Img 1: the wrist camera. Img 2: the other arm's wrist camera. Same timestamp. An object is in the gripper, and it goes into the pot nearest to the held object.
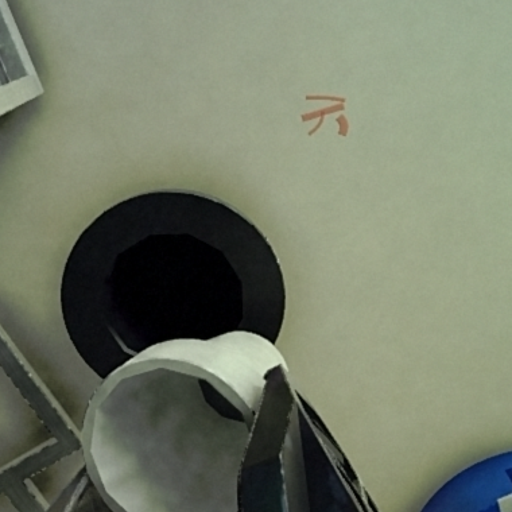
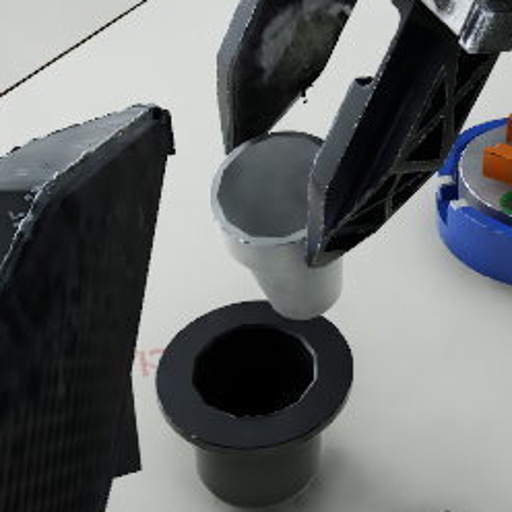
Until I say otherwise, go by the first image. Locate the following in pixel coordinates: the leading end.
(242, 377)

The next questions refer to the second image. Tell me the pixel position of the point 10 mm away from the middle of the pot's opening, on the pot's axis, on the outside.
(253, 338)

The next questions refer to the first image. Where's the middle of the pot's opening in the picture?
(171, 302)

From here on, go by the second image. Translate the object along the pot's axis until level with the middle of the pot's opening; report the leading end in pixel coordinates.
(305, 323)

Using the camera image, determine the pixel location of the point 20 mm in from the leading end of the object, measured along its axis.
(293, 242)

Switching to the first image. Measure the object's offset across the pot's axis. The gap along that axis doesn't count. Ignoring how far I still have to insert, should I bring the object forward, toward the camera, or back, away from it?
I should bring it forward.

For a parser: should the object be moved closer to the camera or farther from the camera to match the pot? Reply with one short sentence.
It should be moved closer to the camera.

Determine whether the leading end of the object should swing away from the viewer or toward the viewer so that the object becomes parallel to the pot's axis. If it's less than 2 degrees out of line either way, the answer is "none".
Toward

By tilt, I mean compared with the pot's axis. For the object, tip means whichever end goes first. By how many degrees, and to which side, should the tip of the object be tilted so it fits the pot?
17° to the left

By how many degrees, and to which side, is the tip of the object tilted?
17° to the right

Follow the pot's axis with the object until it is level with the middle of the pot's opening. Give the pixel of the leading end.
(241, 353)

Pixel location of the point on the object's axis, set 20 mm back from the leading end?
(214, 407)

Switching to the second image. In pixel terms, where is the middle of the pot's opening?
(255, 368)

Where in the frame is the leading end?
(305, 285)

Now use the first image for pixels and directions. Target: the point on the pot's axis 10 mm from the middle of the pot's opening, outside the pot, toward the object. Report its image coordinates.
(169, 318)

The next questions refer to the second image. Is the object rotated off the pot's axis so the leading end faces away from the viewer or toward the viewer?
Away

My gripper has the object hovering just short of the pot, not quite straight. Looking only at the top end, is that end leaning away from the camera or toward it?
Toward the camera.

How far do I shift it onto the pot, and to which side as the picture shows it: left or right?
13.5 mm to the left

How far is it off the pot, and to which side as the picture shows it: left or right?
13.5 mm to the right
